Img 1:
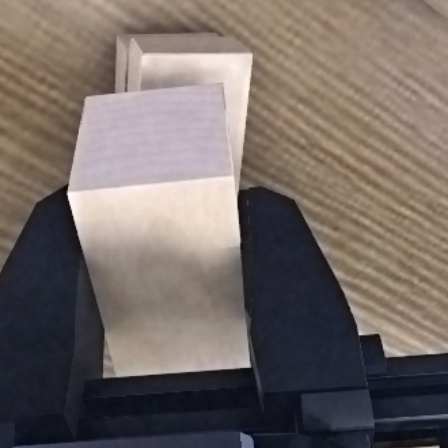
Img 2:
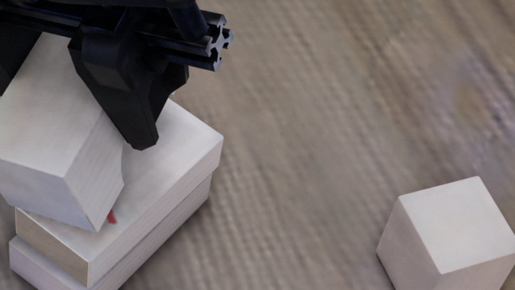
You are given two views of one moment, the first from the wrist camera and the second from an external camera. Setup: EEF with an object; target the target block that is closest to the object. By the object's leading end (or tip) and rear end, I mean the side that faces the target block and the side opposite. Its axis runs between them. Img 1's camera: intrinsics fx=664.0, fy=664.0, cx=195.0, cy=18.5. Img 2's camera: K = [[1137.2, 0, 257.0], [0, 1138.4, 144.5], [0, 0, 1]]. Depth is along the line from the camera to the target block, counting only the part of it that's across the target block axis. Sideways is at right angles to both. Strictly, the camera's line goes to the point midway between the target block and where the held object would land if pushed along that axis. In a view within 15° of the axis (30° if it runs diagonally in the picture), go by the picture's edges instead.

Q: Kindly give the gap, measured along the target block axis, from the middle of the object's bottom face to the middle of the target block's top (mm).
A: 12.0
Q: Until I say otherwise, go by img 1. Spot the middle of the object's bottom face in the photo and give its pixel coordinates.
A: [171, 195]
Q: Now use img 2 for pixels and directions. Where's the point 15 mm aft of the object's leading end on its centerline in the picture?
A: [87, 99]
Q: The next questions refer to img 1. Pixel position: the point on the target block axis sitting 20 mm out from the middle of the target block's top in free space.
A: [213, 208]
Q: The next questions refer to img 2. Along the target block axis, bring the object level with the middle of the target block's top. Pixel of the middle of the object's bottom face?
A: [102, 154]
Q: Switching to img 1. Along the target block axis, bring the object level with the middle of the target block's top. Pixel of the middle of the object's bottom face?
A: [159, 171]
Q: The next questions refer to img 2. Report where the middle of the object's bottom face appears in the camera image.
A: [104, 129]
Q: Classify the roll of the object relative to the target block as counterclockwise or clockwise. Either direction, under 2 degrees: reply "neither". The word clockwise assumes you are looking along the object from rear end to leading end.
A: Counterclockwise
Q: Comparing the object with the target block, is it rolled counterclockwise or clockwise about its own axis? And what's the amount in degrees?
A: 13 degrees counterclockwise
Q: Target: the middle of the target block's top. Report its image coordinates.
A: [123, 168]
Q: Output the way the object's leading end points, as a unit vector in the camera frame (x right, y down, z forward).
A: [0.19, 0.54, 0.82]
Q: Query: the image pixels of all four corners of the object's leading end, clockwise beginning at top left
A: [109, 36], [195, 56], [98, 234], [8, 205]
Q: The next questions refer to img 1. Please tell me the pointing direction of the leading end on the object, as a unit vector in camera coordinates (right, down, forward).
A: [-0.03, -0.50, 0.87]
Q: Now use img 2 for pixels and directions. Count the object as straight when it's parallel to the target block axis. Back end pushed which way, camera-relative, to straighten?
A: Away from the camera.
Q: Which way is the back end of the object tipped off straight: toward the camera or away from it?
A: The back end is tipped toward the camera.
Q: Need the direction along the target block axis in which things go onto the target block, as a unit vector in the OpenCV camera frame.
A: [-0.14, 0.61, 0.78]
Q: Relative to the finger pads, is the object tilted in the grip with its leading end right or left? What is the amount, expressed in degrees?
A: 1 degree left
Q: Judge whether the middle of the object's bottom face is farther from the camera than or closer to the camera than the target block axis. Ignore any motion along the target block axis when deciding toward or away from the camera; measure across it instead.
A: Farther
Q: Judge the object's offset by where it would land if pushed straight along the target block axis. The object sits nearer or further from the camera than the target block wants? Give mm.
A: Further, 4.5 mm.
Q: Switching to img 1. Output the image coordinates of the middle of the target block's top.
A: [189, 167]
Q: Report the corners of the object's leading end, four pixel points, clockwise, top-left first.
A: [84, 95], [223, 81], [242, 277], [128, 288]
